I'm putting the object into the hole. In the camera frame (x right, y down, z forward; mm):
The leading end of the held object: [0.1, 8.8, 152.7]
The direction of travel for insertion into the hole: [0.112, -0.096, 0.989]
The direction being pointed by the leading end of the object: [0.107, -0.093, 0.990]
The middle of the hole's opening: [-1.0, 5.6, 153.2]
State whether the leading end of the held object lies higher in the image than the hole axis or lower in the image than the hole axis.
lower

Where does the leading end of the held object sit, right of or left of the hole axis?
right

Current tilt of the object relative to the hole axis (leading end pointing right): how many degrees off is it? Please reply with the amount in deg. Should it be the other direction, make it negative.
0
